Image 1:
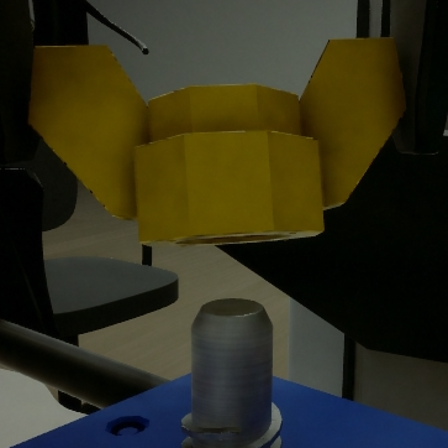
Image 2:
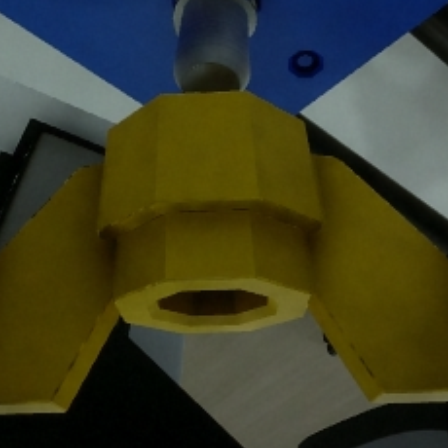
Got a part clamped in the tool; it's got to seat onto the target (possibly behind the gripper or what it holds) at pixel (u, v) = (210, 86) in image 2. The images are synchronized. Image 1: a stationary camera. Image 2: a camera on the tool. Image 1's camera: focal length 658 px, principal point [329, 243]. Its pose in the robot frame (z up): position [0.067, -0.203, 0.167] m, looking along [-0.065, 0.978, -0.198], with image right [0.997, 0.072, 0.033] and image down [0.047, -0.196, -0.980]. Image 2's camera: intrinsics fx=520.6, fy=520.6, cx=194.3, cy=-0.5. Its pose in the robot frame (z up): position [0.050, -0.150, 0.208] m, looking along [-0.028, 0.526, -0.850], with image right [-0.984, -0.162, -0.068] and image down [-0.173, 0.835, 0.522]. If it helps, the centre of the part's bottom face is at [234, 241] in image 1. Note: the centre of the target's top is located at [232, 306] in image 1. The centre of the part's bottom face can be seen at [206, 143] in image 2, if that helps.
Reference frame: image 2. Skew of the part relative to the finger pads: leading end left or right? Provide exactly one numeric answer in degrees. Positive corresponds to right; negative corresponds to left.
-1
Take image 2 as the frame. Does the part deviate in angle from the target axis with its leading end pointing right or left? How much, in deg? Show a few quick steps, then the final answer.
Leading end at [206, 143]
30 mm back along its center line: [213, 333]
If it were straight, that would be at [196, 311]
The difference has a component of 19.6 px right
At about 7.22 px/mm, that's 19.6 / 7.22 = 2.7 mm
Its back end leans asin(2.7 / 30) = 5° that way, so its leading end points left
Final answer: left, 5°
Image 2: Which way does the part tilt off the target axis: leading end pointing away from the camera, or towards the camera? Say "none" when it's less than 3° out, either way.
towards
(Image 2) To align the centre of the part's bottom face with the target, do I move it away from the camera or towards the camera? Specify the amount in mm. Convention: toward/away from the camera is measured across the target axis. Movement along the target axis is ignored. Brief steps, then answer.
Image 2: leading end at [206, 143], target at [210, 86]
Image 1: leading end at [234, 241], target at [232, 306]
Let g be the gap along the axis, d the offset away from image 2's camera, and s the offset to the right in image 2
s ≈ 0.0 mm
In image 2 it looks 10.3 mm out along the axis: 0.66 g + 0.75 d = 10.3
In image 1 it looks 12.7 mm out along the axis: 0.96 g + 0.29 d + 0.02 s = 12.7
Solving: g = 12.4 mm, d = 2.8 mm
Final answer: towards, 2.8 mm
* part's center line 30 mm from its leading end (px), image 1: [223, 89]
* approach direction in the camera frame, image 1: [-0.03, 0.98, 0.20]
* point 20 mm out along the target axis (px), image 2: [205, 165]
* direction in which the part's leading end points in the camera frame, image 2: [-0.02, -0.71, 0.70]
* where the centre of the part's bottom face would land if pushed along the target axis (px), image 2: [209, 97]
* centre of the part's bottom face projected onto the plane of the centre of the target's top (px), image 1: [233, 302]
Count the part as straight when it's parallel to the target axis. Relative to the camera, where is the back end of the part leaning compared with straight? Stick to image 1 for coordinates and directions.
Away from the camera
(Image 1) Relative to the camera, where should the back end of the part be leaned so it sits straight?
Toward the camera
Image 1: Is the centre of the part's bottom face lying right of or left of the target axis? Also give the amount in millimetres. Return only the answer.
right, 0.2 mm
